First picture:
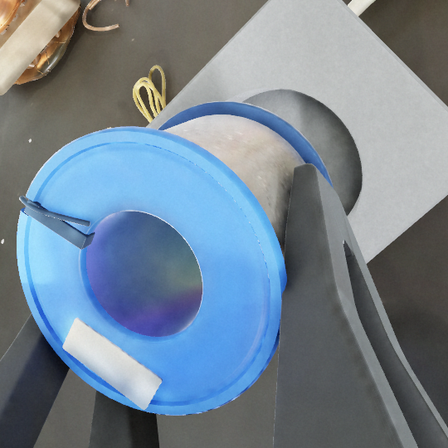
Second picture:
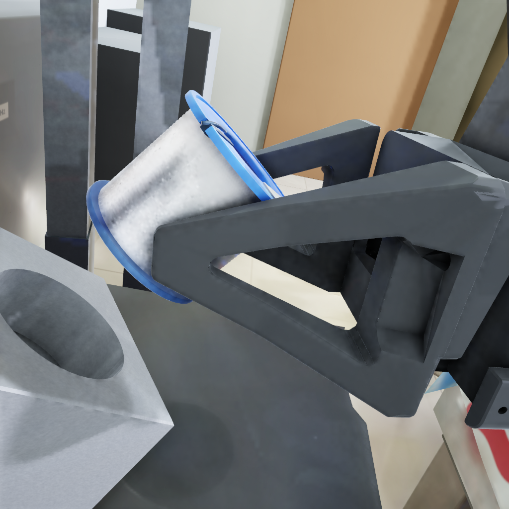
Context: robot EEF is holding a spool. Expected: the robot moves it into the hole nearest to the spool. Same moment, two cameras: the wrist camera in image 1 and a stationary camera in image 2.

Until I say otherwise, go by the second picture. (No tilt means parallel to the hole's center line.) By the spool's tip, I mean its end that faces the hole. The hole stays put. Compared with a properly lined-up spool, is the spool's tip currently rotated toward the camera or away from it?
The tip is rotated 10° away from the camera.
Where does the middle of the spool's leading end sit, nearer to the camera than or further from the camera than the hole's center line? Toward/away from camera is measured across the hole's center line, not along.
nearer
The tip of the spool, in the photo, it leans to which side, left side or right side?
left
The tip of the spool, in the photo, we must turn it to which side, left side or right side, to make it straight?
right
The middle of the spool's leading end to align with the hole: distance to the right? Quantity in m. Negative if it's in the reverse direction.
-0.0019
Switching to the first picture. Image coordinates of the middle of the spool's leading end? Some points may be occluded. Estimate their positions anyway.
x=230, y=207
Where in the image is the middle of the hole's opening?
x=270, y=177
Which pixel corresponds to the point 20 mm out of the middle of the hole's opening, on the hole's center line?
x=257, y=187
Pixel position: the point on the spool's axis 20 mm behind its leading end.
x=192, y=236
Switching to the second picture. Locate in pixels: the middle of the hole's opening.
x=64, y=321
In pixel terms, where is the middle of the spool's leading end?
x=146, y=242
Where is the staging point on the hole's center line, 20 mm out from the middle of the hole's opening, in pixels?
x=105, y=277
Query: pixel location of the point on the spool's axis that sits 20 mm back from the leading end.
x=193, y=203
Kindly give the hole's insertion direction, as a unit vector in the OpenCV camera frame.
[-0.69, 0.72, 0.07]
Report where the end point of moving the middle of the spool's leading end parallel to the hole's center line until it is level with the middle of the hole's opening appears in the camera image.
x=65, y=328
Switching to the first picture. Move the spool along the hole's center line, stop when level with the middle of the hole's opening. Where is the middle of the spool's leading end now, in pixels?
x=260, y=185
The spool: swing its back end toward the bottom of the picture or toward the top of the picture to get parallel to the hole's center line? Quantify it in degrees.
up, 7 degrees
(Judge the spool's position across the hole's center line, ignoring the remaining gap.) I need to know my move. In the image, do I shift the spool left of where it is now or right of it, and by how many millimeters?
Right of it, 2.8 mm
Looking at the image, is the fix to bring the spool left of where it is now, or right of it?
The fix is to bring it right.
